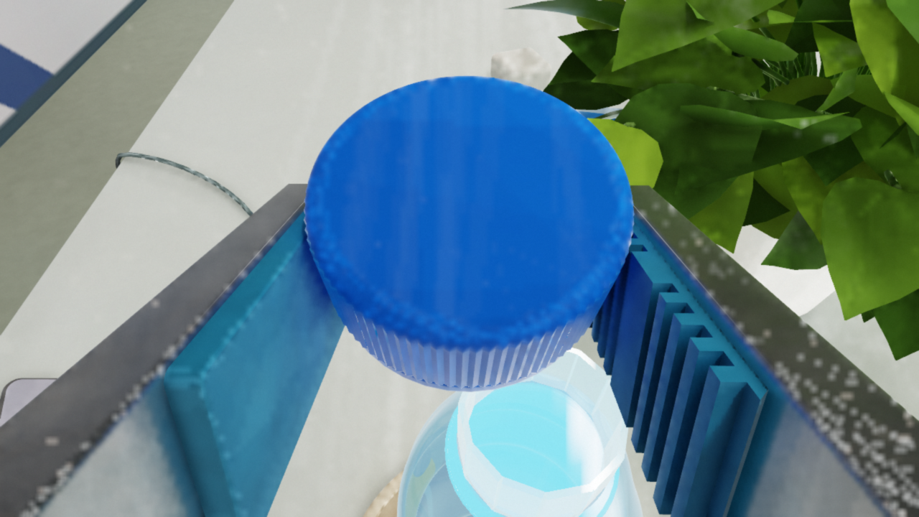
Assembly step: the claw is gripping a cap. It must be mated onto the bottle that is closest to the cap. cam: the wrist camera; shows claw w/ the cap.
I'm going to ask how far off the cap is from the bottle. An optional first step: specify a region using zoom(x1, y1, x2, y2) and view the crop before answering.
zoom(190, 17, 690, 517)
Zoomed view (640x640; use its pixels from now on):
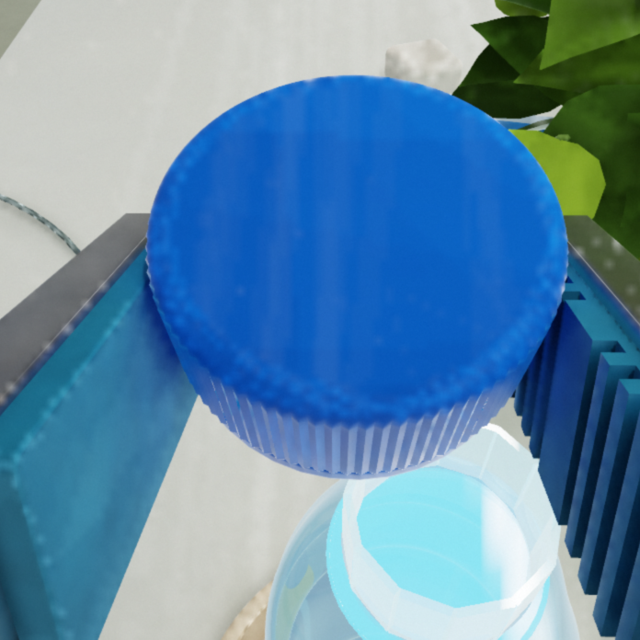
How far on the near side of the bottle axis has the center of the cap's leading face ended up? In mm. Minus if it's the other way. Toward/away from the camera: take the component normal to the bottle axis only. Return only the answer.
-0.6
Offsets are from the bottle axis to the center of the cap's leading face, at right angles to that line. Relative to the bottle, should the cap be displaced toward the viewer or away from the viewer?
Toward the viewer
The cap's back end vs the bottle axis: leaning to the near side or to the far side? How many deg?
Near side, 13 degrees
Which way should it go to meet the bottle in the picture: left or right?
Right
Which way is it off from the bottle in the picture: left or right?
Left
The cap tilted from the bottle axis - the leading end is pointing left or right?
Left
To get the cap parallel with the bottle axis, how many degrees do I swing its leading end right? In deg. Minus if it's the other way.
2
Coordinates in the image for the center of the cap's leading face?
[353, 316]
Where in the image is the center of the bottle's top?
[451, 502]
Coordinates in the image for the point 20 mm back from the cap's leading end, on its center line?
[357, 216]
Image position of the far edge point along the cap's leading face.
[383, 190]
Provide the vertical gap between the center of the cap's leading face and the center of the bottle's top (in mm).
40.4 mm
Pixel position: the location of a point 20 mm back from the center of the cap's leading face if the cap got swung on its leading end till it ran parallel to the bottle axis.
[358, 183]
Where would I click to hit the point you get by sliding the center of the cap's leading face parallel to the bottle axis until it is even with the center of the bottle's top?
[346, 477]
